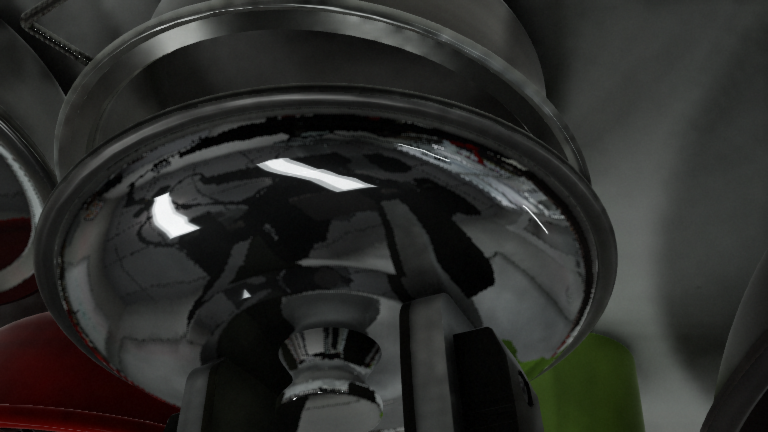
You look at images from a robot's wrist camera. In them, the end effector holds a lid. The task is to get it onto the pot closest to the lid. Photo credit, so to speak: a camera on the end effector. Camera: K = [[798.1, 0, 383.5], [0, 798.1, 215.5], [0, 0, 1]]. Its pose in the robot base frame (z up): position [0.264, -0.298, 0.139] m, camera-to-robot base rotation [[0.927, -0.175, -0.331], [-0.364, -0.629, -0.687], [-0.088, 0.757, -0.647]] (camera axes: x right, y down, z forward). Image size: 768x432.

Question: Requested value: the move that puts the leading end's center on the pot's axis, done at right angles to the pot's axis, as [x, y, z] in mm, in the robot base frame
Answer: [-6.6, -3.9, 0.0]
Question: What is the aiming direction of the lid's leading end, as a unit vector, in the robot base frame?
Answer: [-0.10, 0.05, -0.99]
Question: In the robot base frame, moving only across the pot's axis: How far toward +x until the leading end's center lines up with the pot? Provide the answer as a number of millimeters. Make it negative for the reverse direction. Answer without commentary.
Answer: -6.6
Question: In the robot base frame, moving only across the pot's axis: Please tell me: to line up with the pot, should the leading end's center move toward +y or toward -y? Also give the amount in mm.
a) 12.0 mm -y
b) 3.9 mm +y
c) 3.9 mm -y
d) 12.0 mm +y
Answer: c
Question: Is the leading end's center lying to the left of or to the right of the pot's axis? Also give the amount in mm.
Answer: Right, 3.7 mm
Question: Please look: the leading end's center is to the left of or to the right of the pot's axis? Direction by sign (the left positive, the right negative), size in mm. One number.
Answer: -3.7
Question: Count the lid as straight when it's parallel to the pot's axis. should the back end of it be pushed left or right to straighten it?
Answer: left
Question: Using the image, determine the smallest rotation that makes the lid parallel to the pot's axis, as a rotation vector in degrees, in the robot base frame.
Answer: [-3, -6, 0]
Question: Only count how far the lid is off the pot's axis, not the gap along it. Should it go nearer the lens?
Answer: No
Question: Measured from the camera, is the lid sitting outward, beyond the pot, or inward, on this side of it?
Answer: Inward
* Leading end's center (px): (331, 294)
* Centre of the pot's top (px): (322, 223)
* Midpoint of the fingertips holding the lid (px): (339, 356)
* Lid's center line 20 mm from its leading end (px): (329, 401)
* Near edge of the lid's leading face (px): (371, 80)
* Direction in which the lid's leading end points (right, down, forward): [-0.02, -0.77, 0.64]
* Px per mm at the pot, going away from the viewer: 3.3
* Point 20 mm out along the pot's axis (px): (306, 309)
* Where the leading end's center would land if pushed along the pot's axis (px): (345, 204)
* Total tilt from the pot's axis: 6°
